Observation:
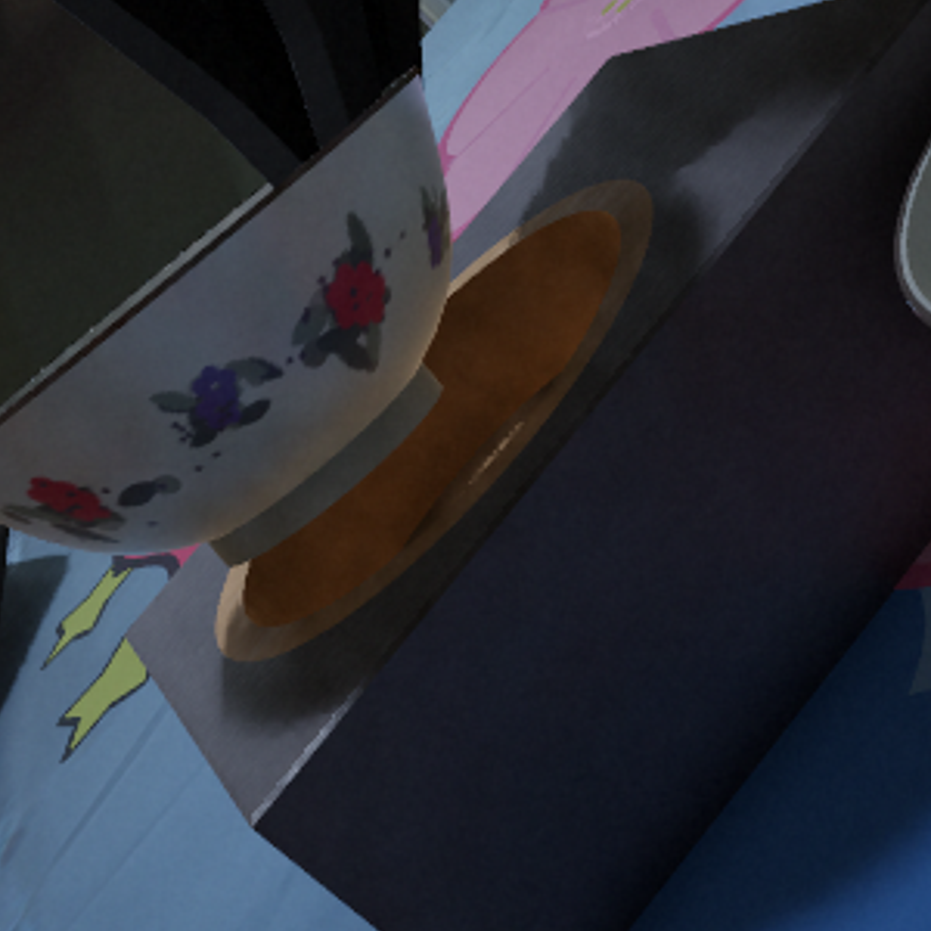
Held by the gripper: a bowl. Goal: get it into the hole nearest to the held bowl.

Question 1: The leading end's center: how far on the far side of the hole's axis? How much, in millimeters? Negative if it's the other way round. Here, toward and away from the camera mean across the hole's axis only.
-6.5
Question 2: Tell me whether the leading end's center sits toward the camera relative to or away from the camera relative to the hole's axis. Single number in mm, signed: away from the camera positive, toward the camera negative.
-6.5
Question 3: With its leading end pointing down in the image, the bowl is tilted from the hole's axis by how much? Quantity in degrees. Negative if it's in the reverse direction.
9
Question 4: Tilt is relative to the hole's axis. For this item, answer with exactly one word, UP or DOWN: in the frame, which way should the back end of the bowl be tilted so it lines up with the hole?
DOWN
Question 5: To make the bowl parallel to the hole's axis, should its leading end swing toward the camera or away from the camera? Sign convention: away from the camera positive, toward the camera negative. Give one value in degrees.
6
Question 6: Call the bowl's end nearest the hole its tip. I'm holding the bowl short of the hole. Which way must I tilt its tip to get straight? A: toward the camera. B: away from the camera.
B
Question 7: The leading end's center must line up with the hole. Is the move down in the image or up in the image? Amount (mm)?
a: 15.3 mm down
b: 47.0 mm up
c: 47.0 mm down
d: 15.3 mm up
d
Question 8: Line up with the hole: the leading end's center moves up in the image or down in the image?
Up
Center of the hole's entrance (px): (424, 411)
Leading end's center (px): (333, 473)
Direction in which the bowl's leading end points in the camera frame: [0.64, 0.77, 0.09]
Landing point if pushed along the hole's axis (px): (363, 499)
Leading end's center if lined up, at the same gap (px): (395, 386)
